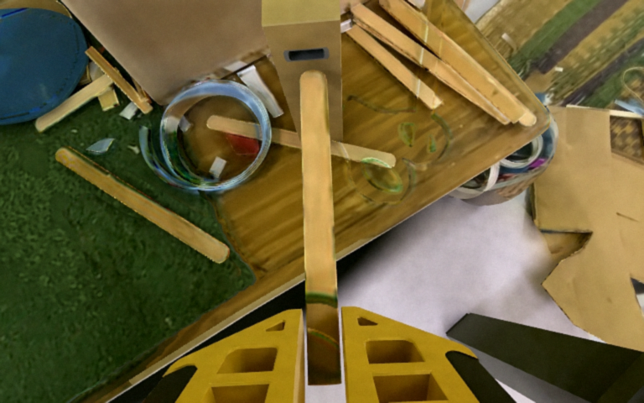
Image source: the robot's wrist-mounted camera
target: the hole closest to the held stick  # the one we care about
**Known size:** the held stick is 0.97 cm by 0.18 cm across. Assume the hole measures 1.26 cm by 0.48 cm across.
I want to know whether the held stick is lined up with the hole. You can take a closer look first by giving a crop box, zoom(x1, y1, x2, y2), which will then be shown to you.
zoom(250, 20, 390, 160)
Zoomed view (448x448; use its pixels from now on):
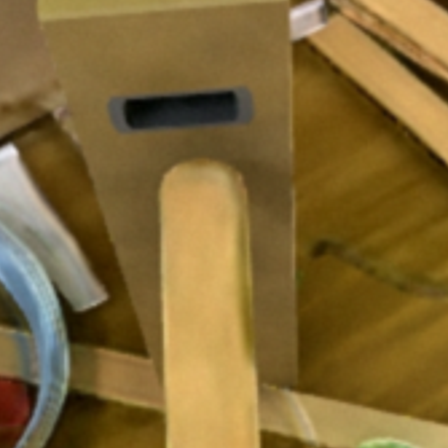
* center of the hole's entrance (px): (181, 110)
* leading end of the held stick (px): (202, 160)
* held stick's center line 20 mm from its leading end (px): (208, 324)
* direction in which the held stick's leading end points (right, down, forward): [-0.04, -0.97, 0.23]
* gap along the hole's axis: 3.5 mm
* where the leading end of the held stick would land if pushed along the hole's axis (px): (201, 134)
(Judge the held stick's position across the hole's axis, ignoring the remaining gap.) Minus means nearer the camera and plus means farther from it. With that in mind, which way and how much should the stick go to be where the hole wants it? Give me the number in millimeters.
-3.9 mm
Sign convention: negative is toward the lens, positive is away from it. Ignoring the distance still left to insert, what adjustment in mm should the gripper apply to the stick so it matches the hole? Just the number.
-3.9
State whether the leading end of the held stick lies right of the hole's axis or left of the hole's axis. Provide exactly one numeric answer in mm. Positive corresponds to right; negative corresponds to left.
2.1
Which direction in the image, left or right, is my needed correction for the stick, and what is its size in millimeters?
Left, 2.1 mm
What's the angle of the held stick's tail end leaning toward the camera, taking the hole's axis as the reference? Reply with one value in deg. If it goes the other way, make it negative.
0
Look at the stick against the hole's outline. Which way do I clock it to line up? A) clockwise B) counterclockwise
B
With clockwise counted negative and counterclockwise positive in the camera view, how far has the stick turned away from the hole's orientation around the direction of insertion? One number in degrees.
-7°
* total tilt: 0°
